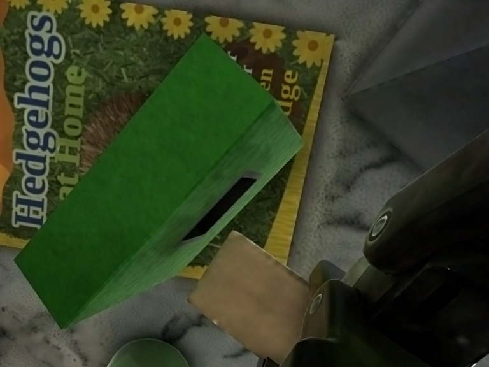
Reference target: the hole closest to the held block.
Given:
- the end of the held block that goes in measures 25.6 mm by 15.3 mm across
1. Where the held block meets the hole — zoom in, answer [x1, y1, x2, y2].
[30, 77, 320, 367]
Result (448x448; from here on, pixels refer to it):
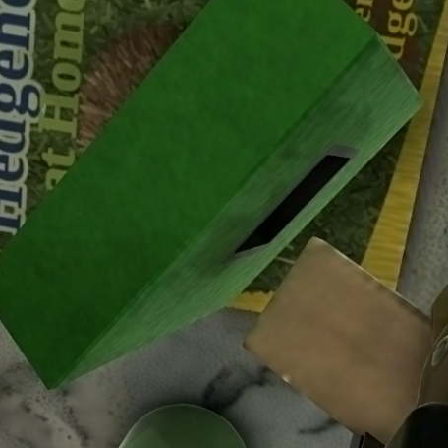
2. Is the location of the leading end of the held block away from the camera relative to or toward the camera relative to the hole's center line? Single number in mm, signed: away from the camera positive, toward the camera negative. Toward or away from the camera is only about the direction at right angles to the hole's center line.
-4.2
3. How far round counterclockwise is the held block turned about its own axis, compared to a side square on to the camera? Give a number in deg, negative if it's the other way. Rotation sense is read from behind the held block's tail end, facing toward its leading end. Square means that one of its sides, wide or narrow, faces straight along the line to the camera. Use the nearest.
7
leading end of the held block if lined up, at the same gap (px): [333, 244]
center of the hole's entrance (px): [295, 203]
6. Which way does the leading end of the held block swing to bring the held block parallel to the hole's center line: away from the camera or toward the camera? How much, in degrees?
toward, 1 degree
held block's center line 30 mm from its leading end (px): [408, 375]
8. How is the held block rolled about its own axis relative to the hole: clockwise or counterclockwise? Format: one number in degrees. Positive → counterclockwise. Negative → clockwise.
-14
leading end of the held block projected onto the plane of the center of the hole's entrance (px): [244, 242]
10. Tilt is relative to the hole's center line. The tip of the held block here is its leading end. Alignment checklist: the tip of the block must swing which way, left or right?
right
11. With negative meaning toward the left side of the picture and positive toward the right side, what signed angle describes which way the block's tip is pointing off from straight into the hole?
-14°
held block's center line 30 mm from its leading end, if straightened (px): [385, 405]
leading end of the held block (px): [283, 287]
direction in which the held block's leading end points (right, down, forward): [-0.83, -0.53, 0.19]
